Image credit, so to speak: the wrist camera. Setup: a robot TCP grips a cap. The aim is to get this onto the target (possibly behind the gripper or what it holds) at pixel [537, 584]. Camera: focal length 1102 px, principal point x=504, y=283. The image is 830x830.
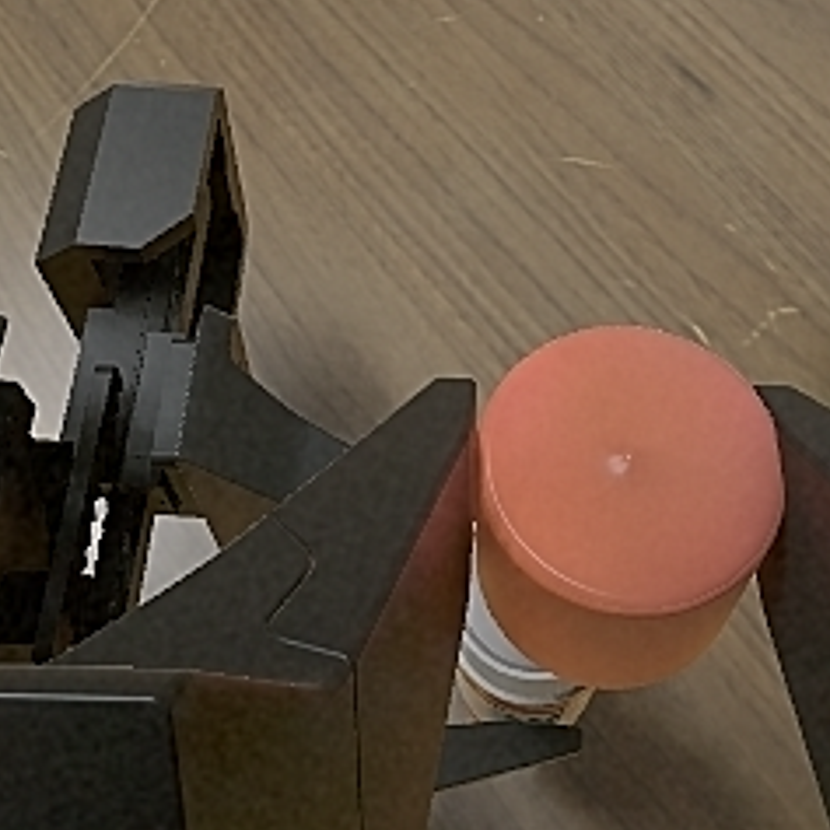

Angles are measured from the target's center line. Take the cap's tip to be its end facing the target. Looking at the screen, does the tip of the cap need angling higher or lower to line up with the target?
Higher

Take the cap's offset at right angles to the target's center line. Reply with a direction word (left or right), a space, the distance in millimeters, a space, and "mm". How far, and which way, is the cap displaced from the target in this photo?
right 5.9 mm

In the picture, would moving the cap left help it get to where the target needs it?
Yes

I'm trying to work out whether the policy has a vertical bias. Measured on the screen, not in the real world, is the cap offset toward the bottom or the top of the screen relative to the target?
Bottom
